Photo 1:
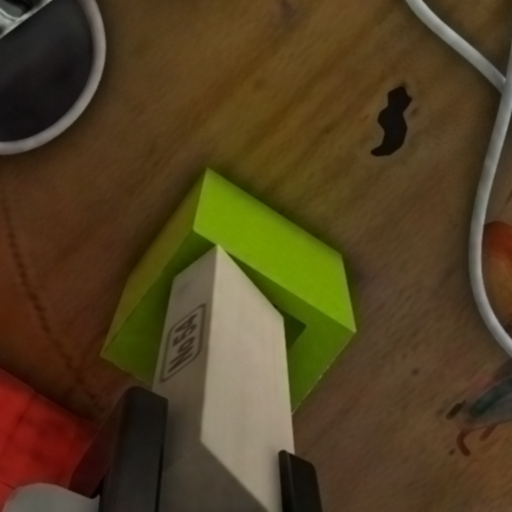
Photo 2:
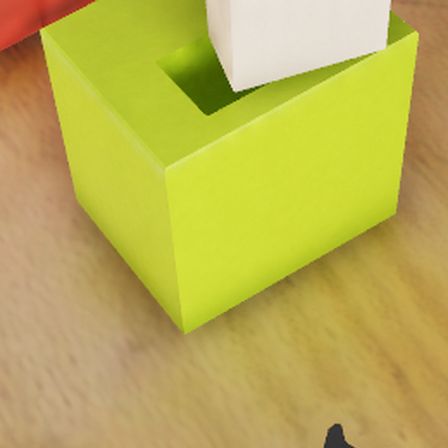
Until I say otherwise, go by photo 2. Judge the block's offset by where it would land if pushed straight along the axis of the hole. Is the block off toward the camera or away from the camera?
away from the camera
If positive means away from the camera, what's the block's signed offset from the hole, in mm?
+1.1 mm
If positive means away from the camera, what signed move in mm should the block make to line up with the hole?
-1.1 mm
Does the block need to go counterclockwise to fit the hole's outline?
Yes
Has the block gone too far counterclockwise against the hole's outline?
No
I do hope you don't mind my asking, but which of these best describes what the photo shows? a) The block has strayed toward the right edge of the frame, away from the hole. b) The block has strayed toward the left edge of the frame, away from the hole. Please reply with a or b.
a
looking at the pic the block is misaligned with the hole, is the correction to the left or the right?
to the left
